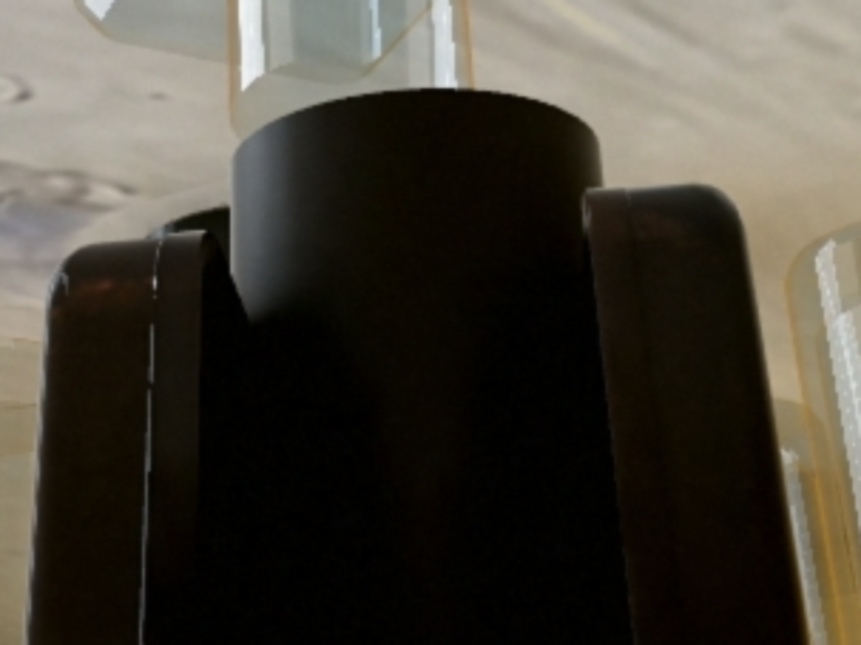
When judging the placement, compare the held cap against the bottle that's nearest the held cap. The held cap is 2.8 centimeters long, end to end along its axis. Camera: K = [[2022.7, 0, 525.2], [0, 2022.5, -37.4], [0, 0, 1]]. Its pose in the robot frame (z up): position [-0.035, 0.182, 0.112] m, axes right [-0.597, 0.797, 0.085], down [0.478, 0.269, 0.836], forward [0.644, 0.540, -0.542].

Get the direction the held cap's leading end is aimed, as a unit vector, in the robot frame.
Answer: [-0.08, -0.05, -1.00]
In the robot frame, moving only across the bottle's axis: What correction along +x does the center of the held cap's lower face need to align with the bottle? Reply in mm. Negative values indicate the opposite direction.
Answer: -1.0
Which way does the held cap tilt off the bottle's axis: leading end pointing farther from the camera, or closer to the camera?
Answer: Closer
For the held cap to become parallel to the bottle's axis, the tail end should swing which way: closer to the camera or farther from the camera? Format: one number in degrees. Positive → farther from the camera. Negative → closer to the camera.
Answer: -5
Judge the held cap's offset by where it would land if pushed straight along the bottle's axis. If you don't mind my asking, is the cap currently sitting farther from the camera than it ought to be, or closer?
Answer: farther
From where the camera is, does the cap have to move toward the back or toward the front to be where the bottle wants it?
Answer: front
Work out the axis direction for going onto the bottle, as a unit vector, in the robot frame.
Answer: [0.00, 0.00, -1.00]
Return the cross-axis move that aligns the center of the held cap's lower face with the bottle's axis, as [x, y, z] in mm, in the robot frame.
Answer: [-1.0, -4.5, 0.0]
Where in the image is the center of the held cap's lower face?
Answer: (416, 165)
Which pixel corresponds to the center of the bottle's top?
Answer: (353, 114)
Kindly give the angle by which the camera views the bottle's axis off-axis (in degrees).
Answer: 61 degrees
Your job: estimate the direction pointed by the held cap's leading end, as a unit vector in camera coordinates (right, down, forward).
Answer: [-0.07, -0.88, 0.46]
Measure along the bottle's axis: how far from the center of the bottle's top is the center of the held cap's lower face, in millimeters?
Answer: 1.3 mm
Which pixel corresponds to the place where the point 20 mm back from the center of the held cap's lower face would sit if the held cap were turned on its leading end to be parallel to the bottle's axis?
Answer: (440, 547)
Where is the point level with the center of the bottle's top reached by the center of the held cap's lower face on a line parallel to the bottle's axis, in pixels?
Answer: (414, 142)
